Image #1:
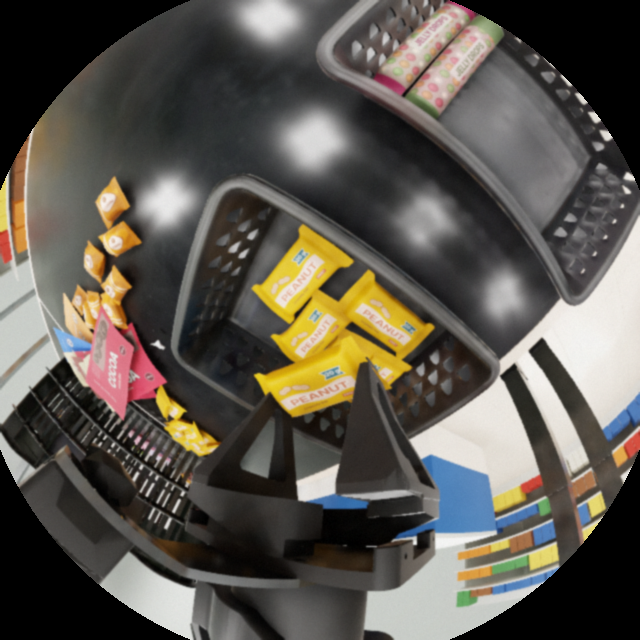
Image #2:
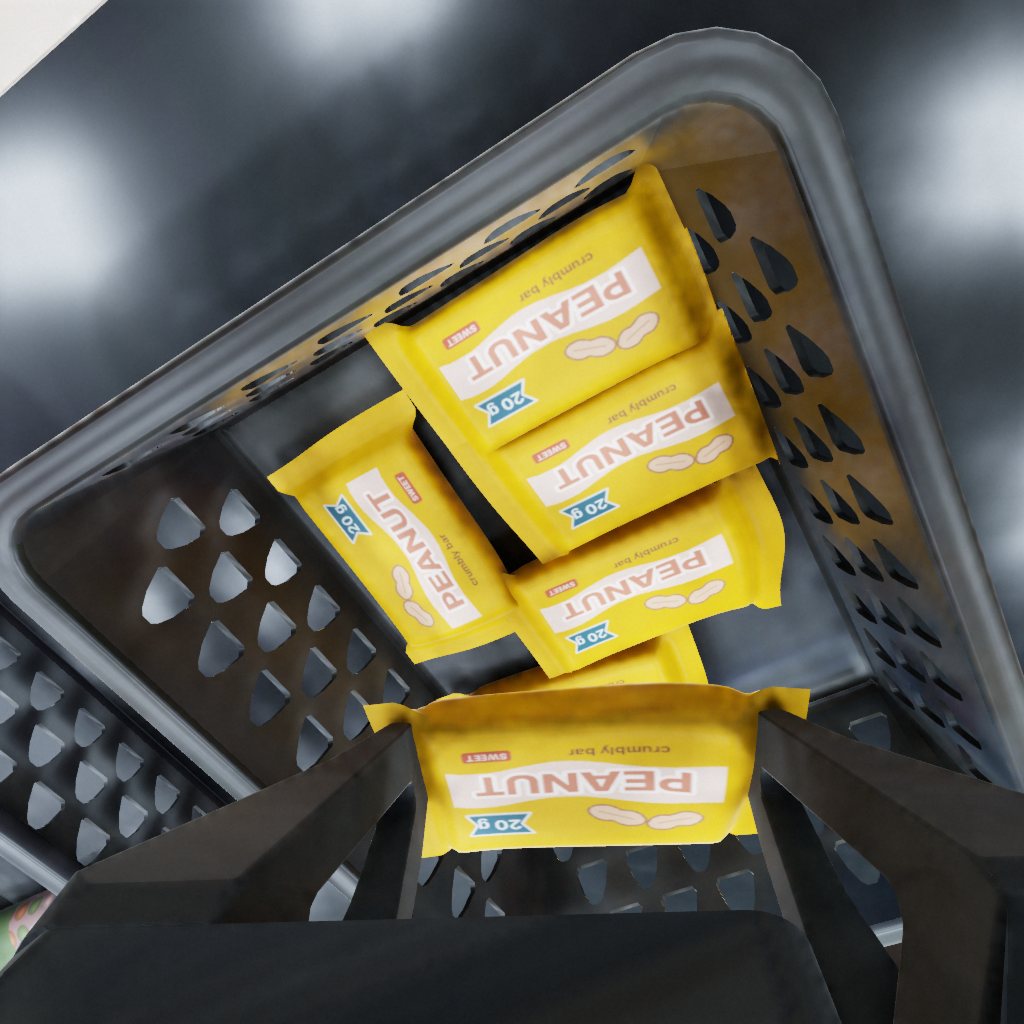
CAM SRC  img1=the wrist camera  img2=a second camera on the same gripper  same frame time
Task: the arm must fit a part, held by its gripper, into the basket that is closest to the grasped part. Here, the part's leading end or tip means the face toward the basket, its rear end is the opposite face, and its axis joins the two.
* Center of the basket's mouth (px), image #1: [316, 373]
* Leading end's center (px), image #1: [318, 377]
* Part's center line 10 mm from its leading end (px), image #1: [315, 389]
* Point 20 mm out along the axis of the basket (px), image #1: [308, 397]
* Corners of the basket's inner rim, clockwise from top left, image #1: [227, 180], [497, 374], [361, 459], [175, 357]
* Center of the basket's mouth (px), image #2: [591, 735]
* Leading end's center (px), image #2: [583, 744]
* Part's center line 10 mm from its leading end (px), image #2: [584, 785]
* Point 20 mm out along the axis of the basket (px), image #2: [597, 821]
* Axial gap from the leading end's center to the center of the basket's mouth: 3.2 mm
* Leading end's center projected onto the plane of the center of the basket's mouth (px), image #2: [582, 731]
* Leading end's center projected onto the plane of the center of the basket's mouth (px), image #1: [319, 373]
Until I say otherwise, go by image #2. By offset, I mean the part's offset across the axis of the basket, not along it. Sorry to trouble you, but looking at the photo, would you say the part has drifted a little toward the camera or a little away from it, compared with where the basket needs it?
toward
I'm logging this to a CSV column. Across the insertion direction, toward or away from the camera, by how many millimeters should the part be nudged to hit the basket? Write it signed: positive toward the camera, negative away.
-1.1
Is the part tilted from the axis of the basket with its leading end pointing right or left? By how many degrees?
Right, 1°
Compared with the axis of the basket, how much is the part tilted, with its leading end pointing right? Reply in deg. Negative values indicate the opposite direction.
1
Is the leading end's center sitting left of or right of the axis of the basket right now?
Left
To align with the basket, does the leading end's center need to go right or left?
Right
